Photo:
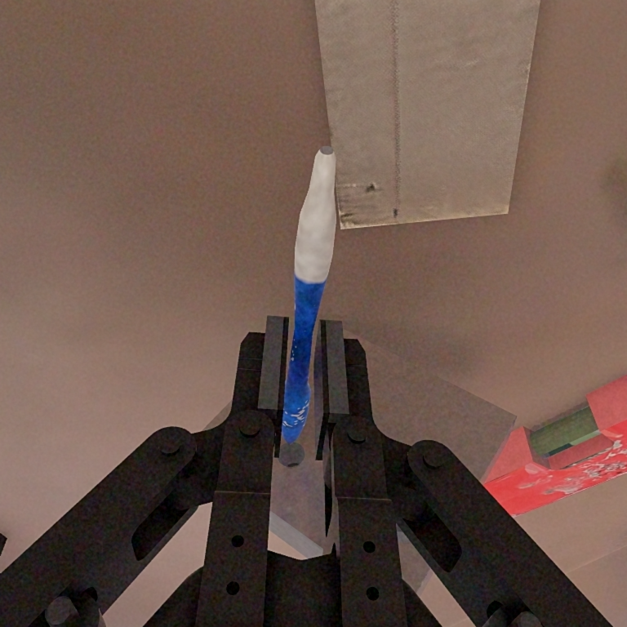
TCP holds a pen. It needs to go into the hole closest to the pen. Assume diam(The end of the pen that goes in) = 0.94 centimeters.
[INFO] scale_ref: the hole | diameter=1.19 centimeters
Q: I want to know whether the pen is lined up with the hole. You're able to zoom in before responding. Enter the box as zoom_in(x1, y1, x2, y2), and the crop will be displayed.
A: zoom_in(220, 380, 320, 480)
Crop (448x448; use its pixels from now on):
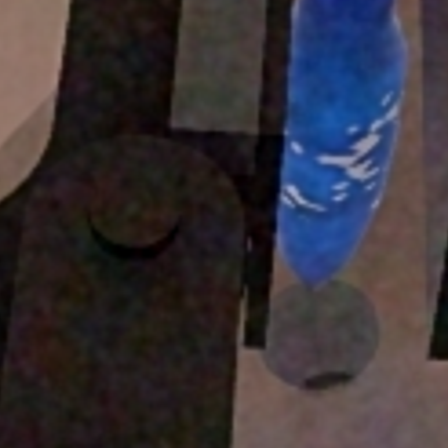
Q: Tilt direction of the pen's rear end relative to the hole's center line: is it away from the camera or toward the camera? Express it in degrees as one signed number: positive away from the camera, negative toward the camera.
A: -9
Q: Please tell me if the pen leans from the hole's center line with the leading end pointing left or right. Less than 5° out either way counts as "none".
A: Left
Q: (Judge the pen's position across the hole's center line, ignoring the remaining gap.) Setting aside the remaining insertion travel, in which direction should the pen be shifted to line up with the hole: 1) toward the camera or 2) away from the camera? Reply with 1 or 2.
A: 1
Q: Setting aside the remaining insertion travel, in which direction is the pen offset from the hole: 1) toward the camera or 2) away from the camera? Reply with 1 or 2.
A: 2
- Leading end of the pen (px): (310,283)
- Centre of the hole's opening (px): (318,332)
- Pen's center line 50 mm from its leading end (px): (345,26)
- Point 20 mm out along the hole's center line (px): (301,221)
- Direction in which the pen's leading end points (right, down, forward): [-0.09, 0.59, 0.81]
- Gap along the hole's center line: 8 mm
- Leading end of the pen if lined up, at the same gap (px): (311,291)
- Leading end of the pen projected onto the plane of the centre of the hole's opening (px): (317,325)
